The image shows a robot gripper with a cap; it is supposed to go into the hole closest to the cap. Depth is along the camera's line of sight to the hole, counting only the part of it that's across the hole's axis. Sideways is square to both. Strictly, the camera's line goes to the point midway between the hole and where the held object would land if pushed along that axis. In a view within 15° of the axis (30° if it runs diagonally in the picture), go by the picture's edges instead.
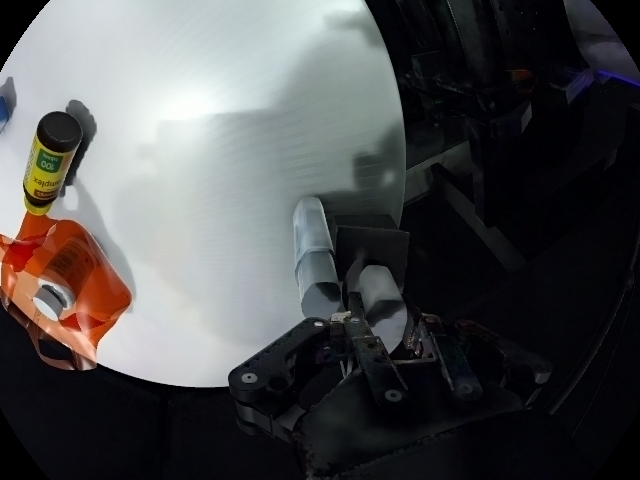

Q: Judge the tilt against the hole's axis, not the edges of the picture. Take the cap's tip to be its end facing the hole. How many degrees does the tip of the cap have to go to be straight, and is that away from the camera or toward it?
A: 11.3°, away from the camera
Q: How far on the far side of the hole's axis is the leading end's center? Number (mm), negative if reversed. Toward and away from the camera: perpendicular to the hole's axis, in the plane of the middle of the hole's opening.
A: 0.0
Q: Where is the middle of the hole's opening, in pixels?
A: (364, 290)
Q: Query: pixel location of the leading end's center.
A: (372, 293)
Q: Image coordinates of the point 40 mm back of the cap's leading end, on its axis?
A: (381, 325)
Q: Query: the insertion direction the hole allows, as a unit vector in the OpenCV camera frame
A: [0.05, -0.11, 0.99]
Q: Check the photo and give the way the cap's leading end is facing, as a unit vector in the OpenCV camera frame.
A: [0.03, -0.32, 0.95]
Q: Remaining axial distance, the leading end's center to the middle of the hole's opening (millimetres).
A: 13.1 mm
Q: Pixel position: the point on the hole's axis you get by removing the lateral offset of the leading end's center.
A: (366, 295)
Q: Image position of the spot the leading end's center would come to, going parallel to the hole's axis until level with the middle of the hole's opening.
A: (369, 288)
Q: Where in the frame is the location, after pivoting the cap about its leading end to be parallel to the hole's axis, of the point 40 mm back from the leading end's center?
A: (382, 314)
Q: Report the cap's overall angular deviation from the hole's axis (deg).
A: 12.1°
